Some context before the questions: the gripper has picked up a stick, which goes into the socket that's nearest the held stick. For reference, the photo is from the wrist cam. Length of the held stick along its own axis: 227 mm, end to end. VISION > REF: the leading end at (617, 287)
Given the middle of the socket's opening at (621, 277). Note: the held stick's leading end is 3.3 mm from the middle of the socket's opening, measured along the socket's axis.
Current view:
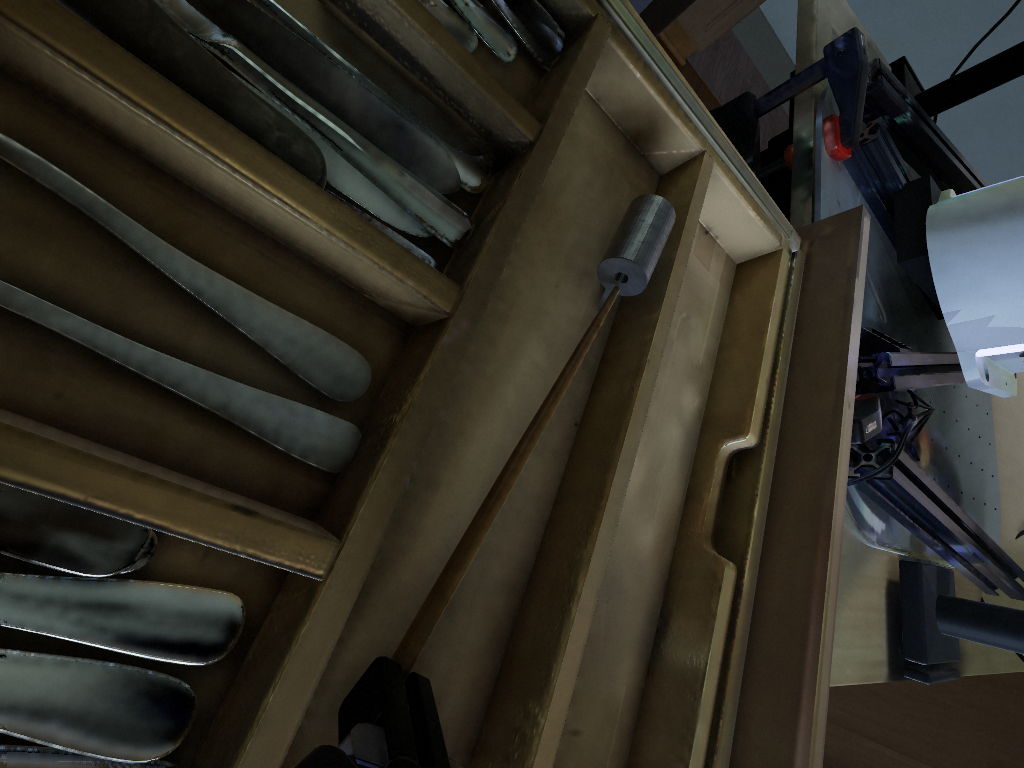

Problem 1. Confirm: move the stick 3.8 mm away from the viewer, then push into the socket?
No. That move goes the wrong way. Tilt the stick's tail end 3 deg to the right, pivoting on its leading end. Move the stick 3.8 mm toward the viewer. Then push it straight in.
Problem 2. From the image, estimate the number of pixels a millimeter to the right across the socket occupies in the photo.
2.0
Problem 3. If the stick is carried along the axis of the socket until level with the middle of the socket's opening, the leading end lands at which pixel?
(619, 282)
